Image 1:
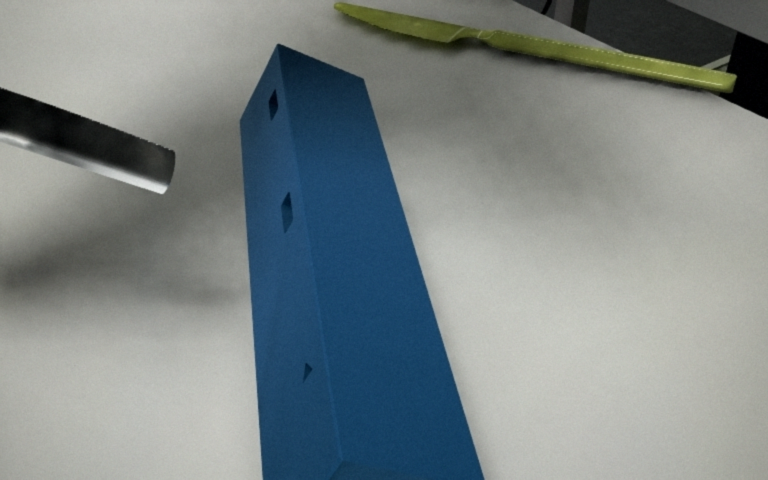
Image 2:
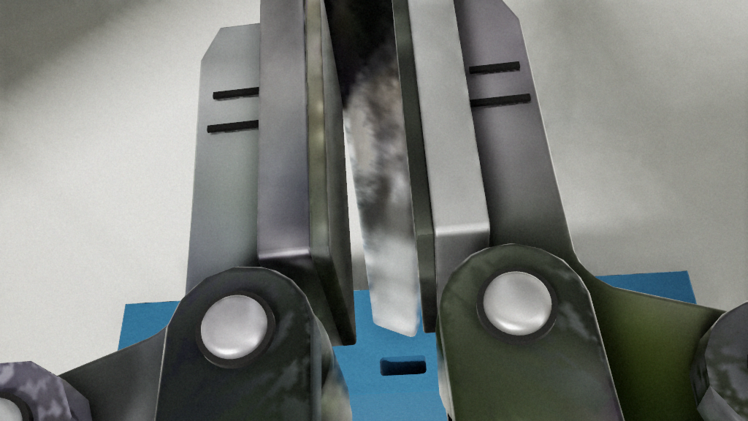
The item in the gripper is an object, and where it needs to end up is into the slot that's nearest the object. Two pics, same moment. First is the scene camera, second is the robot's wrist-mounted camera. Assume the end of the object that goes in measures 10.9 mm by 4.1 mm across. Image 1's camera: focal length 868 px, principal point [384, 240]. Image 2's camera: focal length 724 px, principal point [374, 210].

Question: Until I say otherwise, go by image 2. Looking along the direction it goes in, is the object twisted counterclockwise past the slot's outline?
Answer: No.
